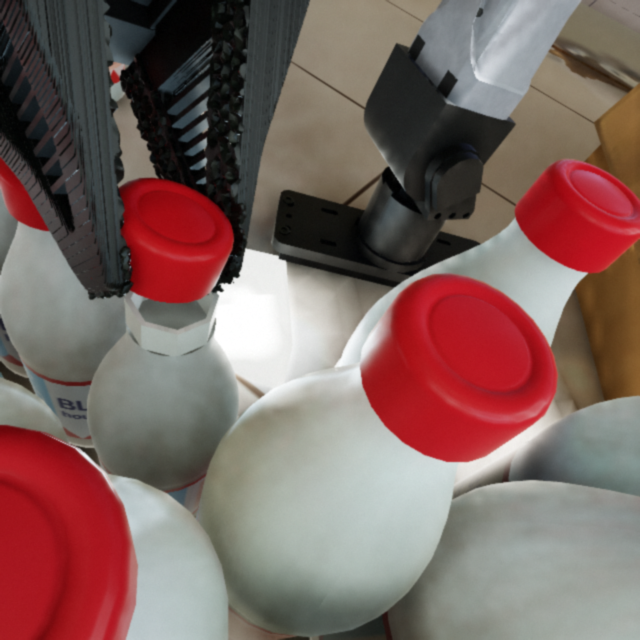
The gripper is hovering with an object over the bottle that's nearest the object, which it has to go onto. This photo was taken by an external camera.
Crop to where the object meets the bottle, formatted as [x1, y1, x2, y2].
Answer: [50, 120, 280, 350]
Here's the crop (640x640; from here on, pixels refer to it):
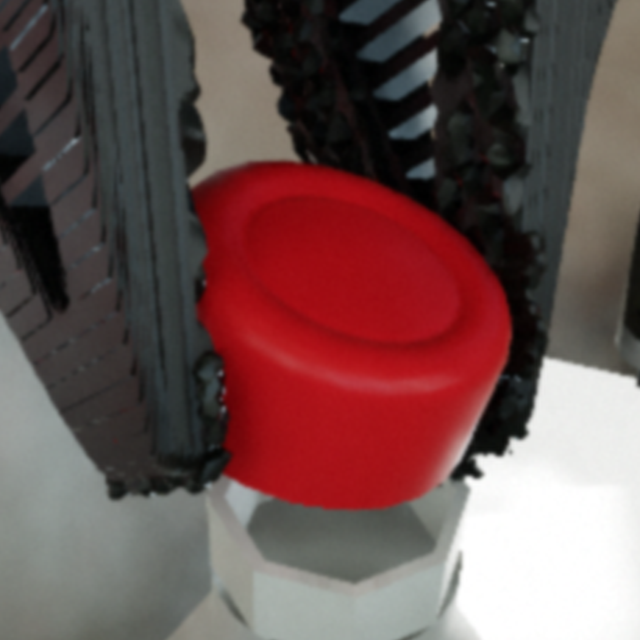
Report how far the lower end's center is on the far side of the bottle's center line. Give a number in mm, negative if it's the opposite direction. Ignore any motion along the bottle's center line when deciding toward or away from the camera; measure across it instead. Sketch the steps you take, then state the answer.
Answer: Lower end at (309, 386), bottle at (344, 493)
Gap along the axis ≈ 10.8 mm
Pushed straight on, it lands at (307, 462)
Its miss has a component of 28.4 px further from the camera
Scale that way ≈ 8.08 px/mm
Offset = 28.4 / 8.08 = 3.5 mm
Final answer: 3.5
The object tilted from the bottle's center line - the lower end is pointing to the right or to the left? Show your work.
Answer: Lower end at (309, 386)
10 mm back along its center line: (341, 303)
If it were straight, that would be at (311, 305)
The difference has a component of 29.4 px to the right
At about 12.51 px/mm, that's 29.4 / 12.51 = 2.4 mm
Its rear end leans asin(2.4 / 10) = 14° that way, so its lower end points to the left
Final answer: left
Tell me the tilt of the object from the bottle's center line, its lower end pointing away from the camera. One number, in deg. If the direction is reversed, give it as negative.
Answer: -5
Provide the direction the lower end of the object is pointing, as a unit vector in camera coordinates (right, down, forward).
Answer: [-0.49, 0.63, 0.61]
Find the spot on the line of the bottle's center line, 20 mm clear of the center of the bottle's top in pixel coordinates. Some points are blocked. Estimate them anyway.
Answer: (353, 345)
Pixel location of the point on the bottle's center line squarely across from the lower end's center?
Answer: (348, 418)
